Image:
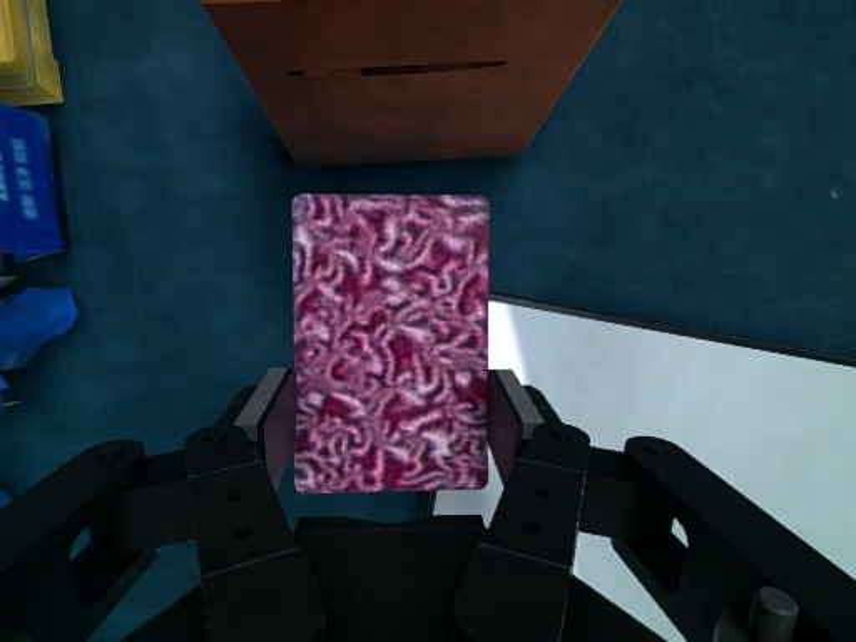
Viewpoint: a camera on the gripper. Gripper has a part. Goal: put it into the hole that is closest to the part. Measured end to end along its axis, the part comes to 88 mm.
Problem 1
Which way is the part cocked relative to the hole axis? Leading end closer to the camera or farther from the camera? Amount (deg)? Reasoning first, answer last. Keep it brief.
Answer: If it were straight, the part would be seen about 74° from end-on
It's seen about 78° from end-on
Its tail end leans 78 - 74 = 4° farther from the camera, so its leading end points closer to the camera
So: closer, 4°
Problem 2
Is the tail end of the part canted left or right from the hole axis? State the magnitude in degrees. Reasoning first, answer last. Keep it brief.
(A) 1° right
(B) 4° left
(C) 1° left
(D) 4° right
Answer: Leading end at [391, 194]
50 mm back along its center line: [392, 365]
If it were straight, that would be at [404, 365]
The difference has a component of 12.3 px left
At about 3.43 px/mm, that's 12.3 / 3.43 = 3.6 mm
Its tail end leans asin(3.6 / 50) = 4° that way, so its leading end points right
So: B
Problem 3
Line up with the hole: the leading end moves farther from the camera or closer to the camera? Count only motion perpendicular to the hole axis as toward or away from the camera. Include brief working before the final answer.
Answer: Leading end at [391, 194], hole at [396, 70]
Gap along the axis ≈ 31.2 mm
Pushed straight in, it lands at [383, 89]
Its miss has a component of 18.2 px farther from the camera
Scale that way ≈ 1.75 px/mm
Offset = 18.2 / 1.75 = 10.4 mm
So: closer
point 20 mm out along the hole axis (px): [402, 142]
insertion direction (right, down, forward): [-0.08, -1.00, 0.03]
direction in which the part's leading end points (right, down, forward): [0.00, -1.00, -0.03]
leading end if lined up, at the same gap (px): [405, 183]
